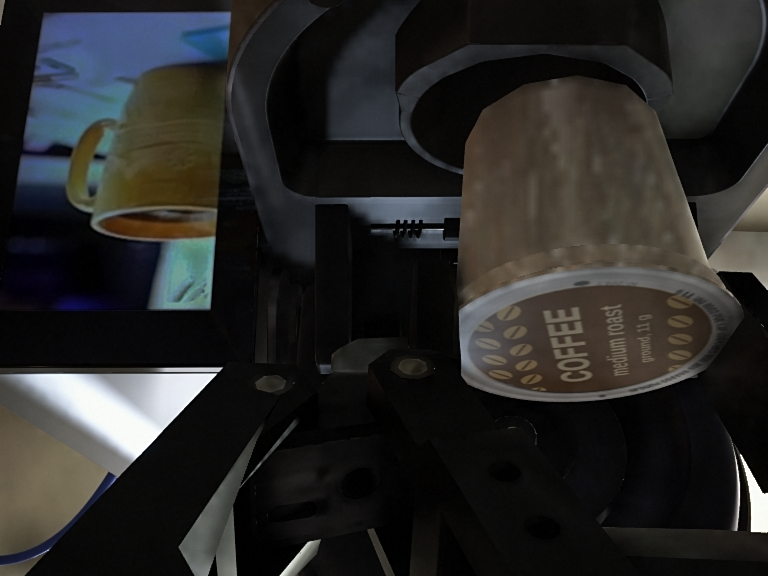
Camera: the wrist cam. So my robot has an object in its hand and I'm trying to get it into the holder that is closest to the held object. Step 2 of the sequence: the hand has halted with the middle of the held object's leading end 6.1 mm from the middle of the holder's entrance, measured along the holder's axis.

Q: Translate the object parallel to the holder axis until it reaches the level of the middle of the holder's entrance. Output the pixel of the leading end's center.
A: [558, 111]
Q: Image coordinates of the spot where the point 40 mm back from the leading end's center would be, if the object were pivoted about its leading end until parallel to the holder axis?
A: [577, 335]
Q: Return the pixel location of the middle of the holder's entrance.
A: [526, 120]
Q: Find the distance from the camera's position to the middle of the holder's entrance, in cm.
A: 18.9 cm
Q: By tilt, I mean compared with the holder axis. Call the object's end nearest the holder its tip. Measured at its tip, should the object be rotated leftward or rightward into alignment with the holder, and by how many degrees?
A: Rightward, 2°
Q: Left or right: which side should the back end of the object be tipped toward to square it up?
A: Left
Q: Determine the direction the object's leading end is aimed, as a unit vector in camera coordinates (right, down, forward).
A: [-0.01, -0.87, 0.49]
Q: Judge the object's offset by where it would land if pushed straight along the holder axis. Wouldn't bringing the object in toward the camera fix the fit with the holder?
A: No
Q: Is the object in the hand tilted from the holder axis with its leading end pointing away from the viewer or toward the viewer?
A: Away
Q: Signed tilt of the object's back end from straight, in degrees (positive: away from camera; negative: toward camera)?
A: -8°
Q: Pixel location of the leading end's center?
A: [560, 138]
